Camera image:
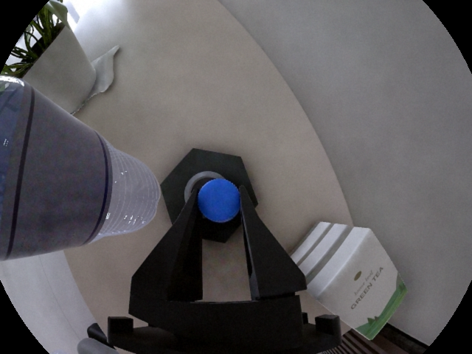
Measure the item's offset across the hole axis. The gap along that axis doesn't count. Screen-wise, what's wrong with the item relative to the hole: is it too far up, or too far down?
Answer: It's too far down on the screen.

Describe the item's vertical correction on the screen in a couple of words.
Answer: Move it up

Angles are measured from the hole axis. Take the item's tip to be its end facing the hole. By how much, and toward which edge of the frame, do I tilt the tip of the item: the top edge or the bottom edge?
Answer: 7° toward the top edge

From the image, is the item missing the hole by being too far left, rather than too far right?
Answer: No

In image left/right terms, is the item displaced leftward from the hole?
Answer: No
